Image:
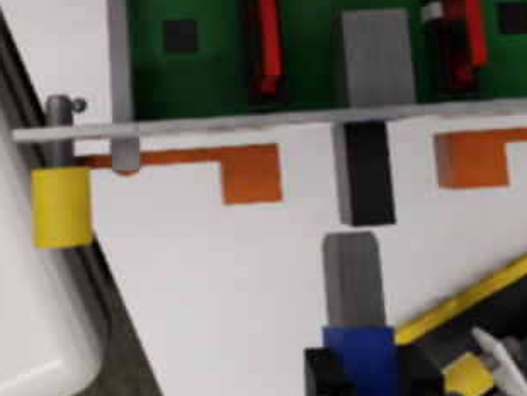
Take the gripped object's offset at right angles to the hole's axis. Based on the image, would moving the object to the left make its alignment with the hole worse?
Yes

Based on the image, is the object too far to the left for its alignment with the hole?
Yes

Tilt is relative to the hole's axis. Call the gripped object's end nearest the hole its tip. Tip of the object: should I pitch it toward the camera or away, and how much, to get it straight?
Toward, 6.4°
